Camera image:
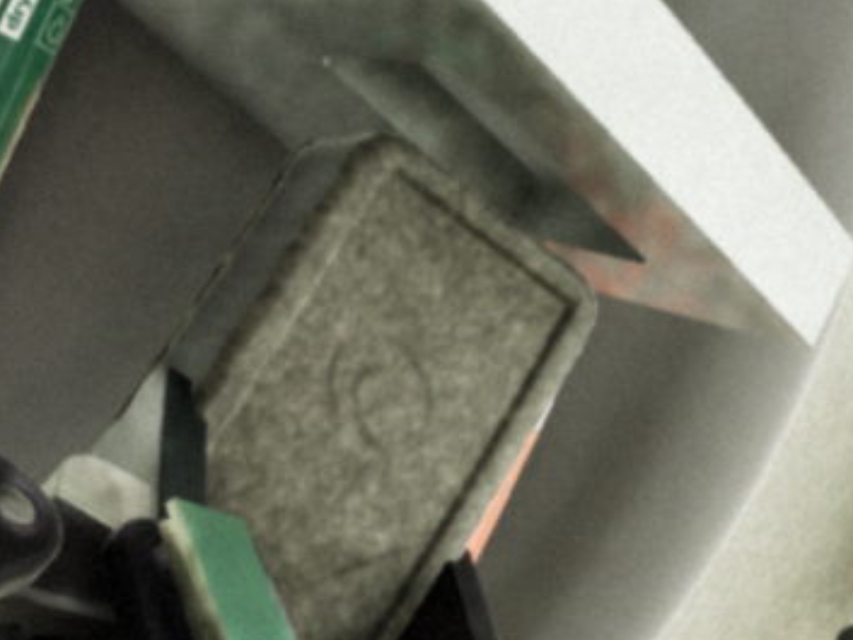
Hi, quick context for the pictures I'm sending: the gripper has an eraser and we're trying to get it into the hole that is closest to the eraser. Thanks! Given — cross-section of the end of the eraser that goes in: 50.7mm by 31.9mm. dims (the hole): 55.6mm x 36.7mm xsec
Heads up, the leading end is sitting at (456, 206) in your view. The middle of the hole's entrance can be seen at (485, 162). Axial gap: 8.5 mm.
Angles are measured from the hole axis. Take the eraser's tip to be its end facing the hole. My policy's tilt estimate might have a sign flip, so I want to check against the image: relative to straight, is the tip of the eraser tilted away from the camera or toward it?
The tip is tilted away from the camera.
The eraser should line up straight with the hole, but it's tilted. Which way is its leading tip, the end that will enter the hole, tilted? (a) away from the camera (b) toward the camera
a
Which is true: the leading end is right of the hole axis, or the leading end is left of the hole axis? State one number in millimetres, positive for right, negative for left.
0
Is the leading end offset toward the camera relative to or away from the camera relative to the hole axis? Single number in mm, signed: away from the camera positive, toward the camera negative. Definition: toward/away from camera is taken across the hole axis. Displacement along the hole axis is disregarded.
+2
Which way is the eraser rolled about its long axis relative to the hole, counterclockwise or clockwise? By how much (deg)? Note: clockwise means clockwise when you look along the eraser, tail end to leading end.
counterclockwise, 11°
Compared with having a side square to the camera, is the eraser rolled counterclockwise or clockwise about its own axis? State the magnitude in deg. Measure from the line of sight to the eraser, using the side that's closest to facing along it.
clockwise, 25°
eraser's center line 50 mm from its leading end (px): (293, 472)
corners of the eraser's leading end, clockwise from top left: (315, 131), (398, 122), (605, 283), (502, 272)
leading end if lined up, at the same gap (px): (458, 205)
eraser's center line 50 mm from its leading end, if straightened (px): (288, 469)
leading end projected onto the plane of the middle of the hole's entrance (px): (483, 164)
